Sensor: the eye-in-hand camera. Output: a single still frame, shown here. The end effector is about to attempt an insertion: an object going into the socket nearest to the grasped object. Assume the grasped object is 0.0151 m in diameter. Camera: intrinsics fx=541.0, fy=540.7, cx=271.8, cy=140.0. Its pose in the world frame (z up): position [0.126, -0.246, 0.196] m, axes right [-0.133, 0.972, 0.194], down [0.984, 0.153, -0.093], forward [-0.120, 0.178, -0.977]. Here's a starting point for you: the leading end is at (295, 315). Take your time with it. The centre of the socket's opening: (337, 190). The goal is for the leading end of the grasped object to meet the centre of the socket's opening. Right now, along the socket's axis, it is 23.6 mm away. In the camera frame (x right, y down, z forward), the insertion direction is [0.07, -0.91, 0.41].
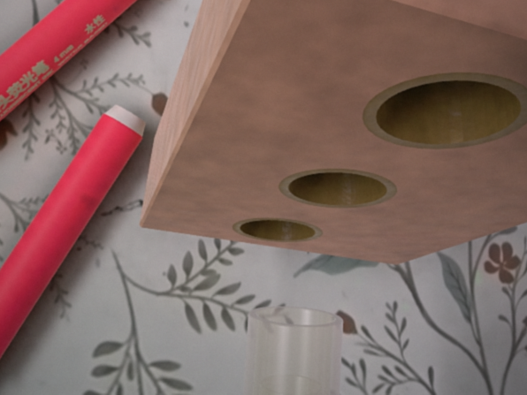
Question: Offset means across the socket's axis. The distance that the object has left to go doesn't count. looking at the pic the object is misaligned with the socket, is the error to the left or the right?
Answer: to the left
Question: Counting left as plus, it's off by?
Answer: 6.4 mm
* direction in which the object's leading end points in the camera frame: [0.06, -0.99, 0.11]
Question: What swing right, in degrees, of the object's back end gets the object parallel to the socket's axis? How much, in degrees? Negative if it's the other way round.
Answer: 1.1
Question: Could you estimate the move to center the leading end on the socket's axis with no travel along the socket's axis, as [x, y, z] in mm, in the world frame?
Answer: [1.2, 7.9, -3.6]
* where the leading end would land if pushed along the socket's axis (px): (302, 177)
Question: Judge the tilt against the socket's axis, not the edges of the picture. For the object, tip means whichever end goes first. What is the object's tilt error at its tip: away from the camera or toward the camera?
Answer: The tip is off by 17.9° toward the camera.
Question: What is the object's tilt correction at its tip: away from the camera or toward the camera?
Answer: The tip needs 17.9° away from the camera.
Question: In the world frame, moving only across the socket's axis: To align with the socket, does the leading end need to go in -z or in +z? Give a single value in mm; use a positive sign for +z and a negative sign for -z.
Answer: -3.6
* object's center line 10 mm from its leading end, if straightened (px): (292, 383)
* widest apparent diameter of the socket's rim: 98 px
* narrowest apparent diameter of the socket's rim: 33 px
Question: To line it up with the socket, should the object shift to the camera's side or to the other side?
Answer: the other side
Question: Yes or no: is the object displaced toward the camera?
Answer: Yes
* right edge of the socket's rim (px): (386, 192)
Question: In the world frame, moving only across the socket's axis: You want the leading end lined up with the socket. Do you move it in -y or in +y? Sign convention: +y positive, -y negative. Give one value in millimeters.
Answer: 7.9
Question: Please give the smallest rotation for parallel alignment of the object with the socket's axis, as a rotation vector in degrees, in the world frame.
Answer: [1, -17, -4]
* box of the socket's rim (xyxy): [288, 172, 386, 205]
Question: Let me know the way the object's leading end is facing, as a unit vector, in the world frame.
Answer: [-1.00, -0.07, 0.00]
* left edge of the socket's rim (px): (288, 188)
